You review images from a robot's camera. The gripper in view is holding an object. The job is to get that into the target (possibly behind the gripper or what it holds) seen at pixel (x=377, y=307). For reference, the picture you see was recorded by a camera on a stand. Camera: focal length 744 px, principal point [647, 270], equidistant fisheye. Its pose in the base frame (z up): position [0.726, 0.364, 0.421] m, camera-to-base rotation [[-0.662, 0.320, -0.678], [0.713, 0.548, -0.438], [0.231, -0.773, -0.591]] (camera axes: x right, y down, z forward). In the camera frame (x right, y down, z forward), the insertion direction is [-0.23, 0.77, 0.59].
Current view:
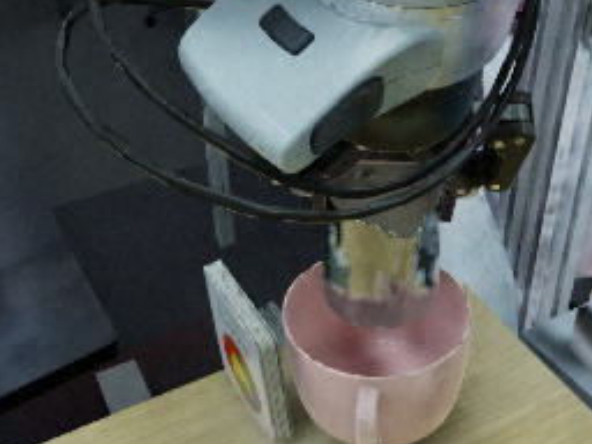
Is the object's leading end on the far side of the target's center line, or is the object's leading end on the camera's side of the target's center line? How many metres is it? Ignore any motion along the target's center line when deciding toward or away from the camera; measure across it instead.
Unclear from this view: probably between 0.0060 m to the far side and 0.0160 m to the far side. I'd look again from closer, or from another side.
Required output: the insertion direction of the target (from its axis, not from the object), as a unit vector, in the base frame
[0.00, 0.00, -1.00]
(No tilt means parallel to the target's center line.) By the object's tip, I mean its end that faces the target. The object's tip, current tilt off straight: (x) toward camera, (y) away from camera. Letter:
y
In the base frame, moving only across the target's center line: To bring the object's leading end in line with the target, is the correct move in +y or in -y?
+y
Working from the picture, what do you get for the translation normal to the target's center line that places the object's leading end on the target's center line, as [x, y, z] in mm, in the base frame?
[6.4, 7.0, 0.0]
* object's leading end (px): [379, 283]
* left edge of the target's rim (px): [285, 307]
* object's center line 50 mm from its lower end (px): [381, 227]
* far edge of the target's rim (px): [377, 249]
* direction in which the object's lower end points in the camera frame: [-0.28, 0.68, 0.68]
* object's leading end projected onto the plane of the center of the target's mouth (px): [379, 298]
